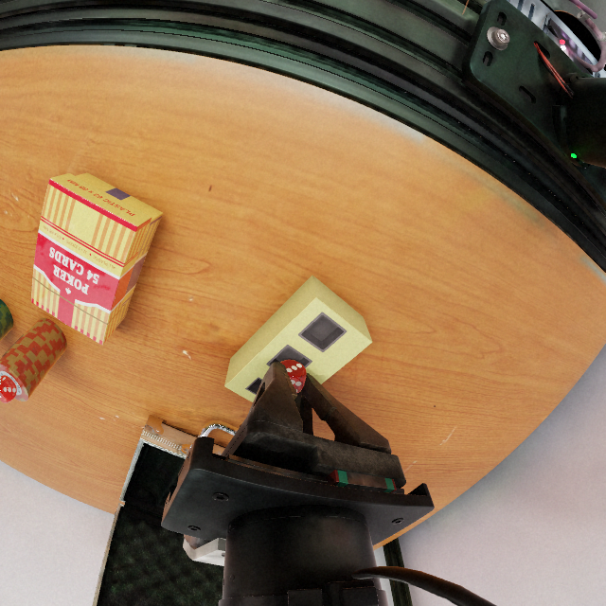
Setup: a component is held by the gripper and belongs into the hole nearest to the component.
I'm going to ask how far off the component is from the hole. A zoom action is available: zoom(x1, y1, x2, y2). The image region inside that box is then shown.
zoom(240, 320, 340, 420)
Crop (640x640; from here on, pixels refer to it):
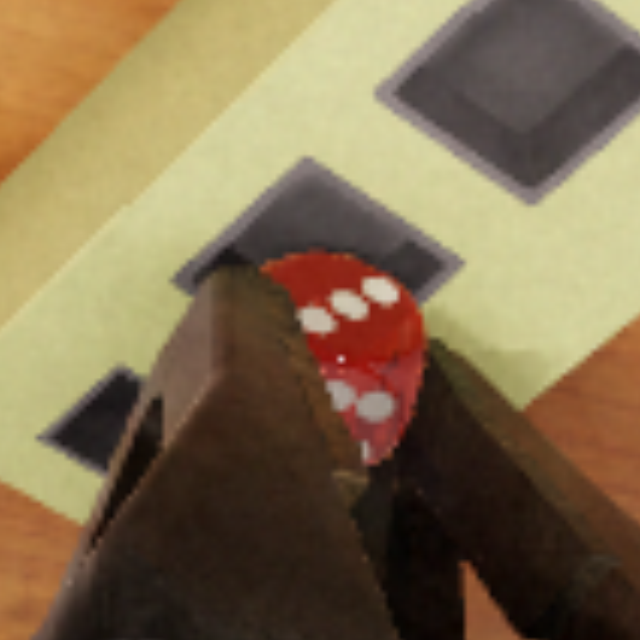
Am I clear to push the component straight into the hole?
Not yet. Turn the component 21 degrees clockwise, as seen from its tail end. Then push it straight in.
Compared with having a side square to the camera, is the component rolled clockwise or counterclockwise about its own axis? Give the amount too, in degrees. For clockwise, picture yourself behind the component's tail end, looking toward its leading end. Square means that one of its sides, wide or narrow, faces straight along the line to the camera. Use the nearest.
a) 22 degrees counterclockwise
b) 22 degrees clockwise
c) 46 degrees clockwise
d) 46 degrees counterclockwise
b
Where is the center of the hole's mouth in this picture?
(317, 273)
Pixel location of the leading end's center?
(317, 312)
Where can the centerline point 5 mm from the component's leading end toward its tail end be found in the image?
(319, 344)
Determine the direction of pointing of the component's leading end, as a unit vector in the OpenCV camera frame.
[-0.07, -0.47, 0.88]
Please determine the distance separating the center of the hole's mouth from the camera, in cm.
20.3 cm
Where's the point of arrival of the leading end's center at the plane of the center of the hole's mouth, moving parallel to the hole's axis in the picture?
(317, 275)
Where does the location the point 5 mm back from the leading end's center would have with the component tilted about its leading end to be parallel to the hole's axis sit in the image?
(318, 345)
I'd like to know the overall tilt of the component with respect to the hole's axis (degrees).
2 degrees
